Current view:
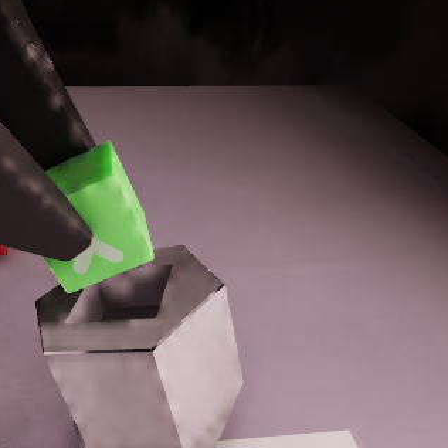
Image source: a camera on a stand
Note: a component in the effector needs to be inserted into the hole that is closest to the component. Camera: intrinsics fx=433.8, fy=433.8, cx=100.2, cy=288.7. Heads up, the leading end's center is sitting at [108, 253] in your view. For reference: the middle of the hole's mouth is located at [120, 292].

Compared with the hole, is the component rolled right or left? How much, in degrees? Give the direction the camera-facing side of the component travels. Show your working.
Across its leading end, its midline runs from [69, 269] to [149, 235]
Matched to the hole, that would run from [71, 262] to [149, 242]
So it's rolled about 16° right
So: Right, 16°
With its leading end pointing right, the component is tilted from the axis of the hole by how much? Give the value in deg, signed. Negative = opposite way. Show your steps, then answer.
Leading end at [108, 253]
20 mm back along its center line: [78, 198]
If it were straight, that would be at [88, 191]
The difference has a component of 11.6 px left
At about 3.56 px/mm, that's 11.6 / 3.56 = 3.3 mm
Its back end leans asin(3.3 / 20) = 9° that way, so its leading end points right
So: 9
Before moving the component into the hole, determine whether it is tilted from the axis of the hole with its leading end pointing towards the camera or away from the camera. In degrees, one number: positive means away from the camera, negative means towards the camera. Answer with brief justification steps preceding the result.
Leading end at [108, 253]
20 mm back along its center line: [78, 198]
If it were straight, that would be at [88, 191]
The difference has a component of 1.7 px towards the camera
At about 1.04 px/mm, that's 1.7 / 1.04 = 1.6 mm
Its back end leans asin(1.6 / 20) = 5° that way, so its leading end points away from the camera
So: 5
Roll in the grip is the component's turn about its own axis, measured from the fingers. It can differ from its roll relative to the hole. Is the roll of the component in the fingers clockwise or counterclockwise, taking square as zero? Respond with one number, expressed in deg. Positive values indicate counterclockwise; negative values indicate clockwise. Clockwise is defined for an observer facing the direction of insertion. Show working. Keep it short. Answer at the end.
Across its leading end, its midline runs from [69, 269] to [149, 235]
Square in the fingers, that would run from [70, 264] to [149, 241]
So it's rolled about 13° counterclockwise
So: 13
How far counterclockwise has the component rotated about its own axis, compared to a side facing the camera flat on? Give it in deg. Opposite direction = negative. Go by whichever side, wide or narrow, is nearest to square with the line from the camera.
-13
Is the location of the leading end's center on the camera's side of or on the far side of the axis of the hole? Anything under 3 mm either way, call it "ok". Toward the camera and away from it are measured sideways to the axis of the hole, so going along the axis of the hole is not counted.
ok
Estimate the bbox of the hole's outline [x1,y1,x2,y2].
[63, 263, 173, 324]
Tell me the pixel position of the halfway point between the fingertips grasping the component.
[92, 216]
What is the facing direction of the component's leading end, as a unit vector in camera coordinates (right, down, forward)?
[0.43, 0.72, 0.54]
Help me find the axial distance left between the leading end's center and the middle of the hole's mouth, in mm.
14.9 mm
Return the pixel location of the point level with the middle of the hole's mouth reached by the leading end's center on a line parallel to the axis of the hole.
[121, 293]
